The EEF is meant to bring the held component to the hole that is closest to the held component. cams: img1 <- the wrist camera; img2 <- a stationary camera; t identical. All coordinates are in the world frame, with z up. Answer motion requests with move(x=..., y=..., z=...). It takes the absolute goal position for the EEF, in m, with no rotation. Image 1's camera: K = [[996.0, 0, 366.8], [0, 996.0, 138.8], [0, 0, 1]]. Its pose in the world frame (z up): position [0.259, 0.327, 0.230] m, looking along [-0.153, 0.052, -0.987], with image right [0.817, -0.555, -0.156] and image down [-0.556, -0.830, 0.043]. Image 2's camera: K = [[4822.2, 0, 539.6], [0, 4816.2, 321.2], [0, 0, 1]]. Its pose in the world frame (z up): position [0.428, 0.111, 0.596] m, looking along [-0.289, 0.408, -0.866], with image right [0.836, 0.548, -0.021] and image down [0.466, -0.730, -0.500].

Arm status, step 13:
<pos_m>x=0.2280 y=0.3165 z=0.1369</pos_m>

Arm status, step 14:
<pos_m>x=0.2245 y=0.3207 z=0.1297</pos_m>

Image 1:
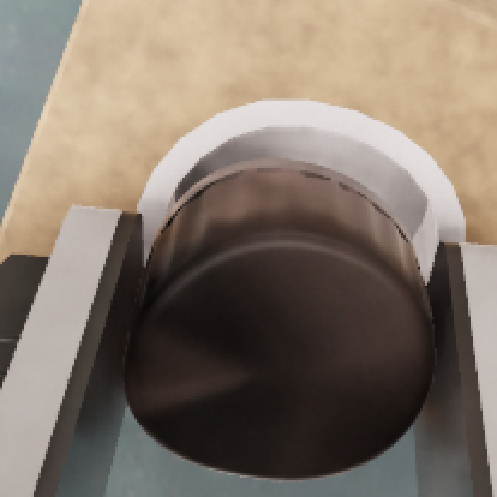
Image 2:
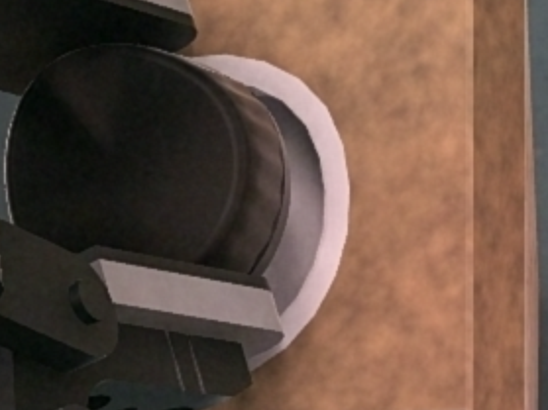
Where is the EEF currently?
x=0.2245 y=0.3207 z=0.1297
